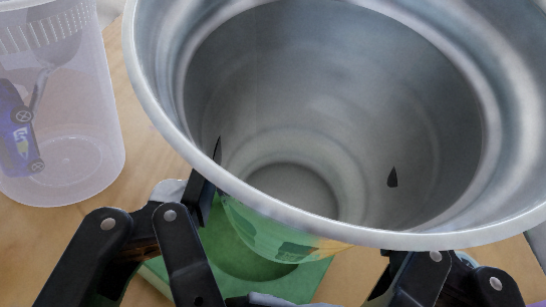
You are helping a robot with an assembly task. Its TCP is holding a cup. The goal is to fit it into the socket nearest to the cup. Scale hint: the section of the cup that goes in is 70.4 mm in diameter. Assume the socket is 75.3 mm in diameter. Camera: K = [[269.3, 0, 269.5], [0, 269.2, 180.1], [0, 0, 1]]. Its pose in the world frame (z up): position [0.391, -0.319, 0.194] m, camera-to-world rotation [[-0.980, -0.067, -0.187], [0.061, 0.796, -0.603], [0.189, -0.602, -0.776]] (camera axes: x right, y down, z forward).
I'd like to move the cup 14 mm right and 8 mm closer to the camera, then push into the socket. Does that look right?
Not yet. That move goes the wrong way. Swing the cup's tail end 14° farther from the camera, pivoting on its lower end. Shift the cup 14 mm left and 8 mm closer to the camera. Then guide it straight in.
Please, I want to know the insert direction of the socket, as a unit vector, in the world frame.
[0.00, 0.00, -1.00]
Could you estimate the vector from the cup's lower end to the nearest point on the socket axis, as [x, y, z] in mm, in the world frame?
[16.1, 1.8, 0.0]
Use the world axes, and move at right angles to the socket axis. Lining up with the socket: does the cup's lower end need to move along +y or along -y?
+y
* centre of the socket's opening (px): [256, 222]
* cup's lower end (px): [286, 208]
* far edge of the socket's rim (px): [274, 181]
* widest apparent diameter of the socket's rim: 117 px
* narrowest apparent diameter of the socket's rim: 103 px
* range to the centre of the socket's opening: 17.8 cm
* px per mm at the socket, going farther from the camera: 1.4
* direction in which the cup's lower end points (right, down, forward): [-0.08, 0.42, 0.90]
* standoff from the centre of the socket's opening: 16 mm
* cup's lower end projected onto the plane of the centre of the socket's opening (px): [280, 221]
